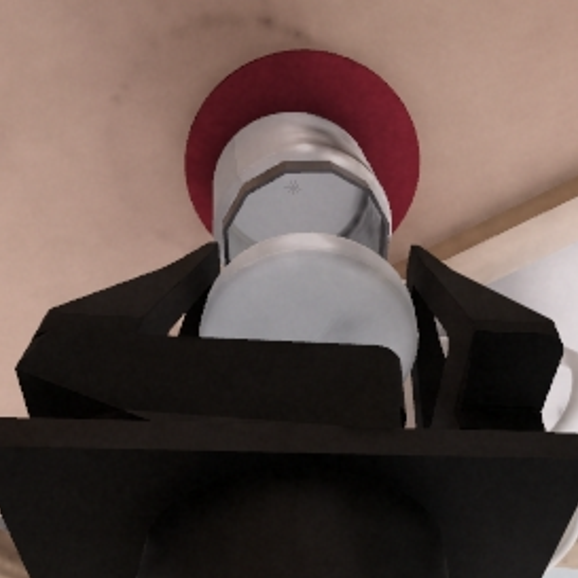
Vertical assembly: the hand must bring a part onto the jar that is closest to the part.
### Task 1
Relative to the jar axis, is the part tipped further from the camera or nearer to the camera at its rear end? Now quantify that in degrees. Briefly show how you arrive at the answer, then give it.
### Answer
If it were straight, the part would be seen about 35° from end-on
It's seen about 33° from end-on
Its rear end leans 35 - 33 = 2° nearer to the camera, so its leading end points further from the camera
Final answer: Nearer, 2°
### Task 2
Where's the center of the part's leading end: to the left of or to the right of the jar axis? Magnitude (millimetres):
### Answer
Left, 4.7 mm
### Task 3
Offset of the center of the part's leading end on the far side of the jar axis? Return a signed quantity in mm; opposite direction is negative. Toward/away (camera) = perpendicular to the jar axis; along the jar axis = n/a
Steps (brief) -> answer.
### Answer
Leading end at (311, 327), jar at (308, 247)
Gap along the axis ≈ 30.1 mm
Pushed straight on, it lands at (300, 276)
Its miss has a component of 26.1 px further from the camera
Scale that way ≈ 2.7 px/mm
Offset = 26.1 / 2.7 = 9.7 mm
Final answer: +9.7
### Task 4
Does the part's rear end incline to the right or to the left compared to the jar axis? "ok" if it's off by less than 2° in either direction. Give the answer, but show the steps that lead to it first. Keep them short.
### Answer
Leading end at (311, 327)
10 mm back along its center line: (310, 347)
If it were straight, that would be at (315, 347)
The difference has a component of 5.2 px to the left
At about 3.62 px/mm, that's 5.2 / 3.62 = 1.4 mm
Its rear end leans asin(1.4 / 10) = 8° that way, so its leading end points to the right
Final answer: Left
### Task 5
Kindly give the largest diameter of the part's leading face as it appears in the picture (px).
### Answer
211 px
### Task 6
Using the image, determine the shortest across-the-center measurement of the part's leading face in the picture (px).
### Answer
175 px
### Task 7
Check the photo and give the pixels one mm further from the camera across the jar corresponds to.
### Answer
2.8
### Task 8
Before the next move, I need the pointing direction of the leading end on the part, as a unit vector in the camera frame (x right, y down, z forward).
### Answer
[-0.07, -0.52, 0.85]
